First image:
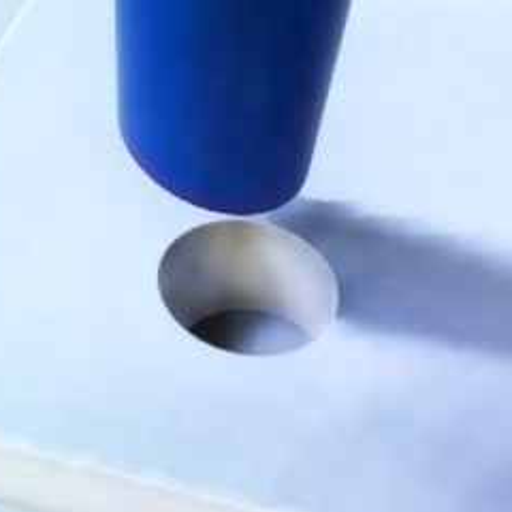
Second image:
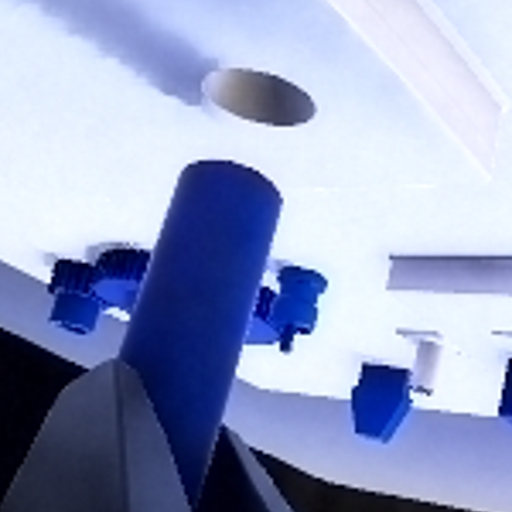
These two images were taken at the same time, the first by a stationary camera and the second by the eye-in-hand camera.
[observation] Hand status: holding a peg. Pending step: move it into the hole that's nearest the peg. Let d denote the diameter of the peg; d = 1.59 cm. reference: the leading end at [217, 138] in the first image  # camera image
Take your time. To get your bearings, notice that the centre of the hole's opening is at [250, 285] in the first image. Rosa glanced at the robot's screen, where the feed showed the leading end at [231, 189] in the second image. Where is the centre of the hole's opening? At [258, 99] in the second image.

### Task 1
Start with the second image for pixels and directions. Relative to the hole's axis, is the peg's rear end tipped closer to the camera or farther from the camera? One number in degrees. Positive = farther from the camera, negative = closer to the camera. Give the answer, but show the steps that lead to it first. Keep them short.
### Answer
If it were straight, the peg would be seen about 70° from end-on
It's seen about 59° from end-on
Its rear end leans 70 - 59 = 11° closer to the camera, so its leading end points farther from the camera
Answer: -11

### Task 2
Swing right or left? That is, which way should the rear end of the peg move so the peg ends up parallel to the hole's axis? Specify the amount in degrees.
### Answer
right, 2°

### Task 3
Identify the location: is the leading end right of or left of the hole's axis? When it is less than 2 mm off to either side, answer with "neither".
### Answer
neither

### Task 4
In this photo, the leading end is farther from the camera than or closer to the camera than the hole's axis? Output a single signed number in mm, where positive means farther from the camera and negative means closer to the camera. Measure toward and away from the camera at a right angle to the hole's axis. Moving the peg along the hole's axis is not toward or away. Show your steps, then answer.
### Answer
The second image: leading end at [231, 189], hole at [258, 99]
The first image: leading end at [217, 138], hole at [250, 285]
Let g be the gap along the axis, d the offset away from the second image's camera, and s the offset to the right in the second image
s ≈ -0.5 mm
In the second image it looks 13.7 mm out along the axis: 0.9 g + 0.44 d = 13.7
In the first image it looks -2.4 mm across the axis (right is positive): -0.51 d - 0.86 s = -2.4
Solving: g = 12.5 mm, d = 5.5 mm
Answer: 5.5
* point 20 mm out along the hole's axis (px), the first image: [244, 112]
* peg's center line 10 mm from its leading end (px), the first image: [227, 51]
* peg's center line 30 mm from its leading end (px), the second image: [174, 373]
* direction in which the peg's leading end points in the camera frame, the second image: [0.29, -0.89, 0.36]
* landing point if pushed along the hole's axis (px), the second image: [251, 113]
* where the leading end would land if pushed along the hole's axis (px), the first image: [224, 242]

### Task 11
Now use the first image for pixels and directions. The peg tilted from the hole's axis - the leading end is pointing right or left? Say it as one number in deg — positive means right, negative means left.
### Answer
-7

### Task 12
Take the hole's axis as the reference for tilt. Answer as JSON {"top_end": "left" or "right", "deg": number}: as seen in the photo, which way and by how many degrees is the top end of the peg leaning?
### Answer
{"top_end": "right", "deg": 7}
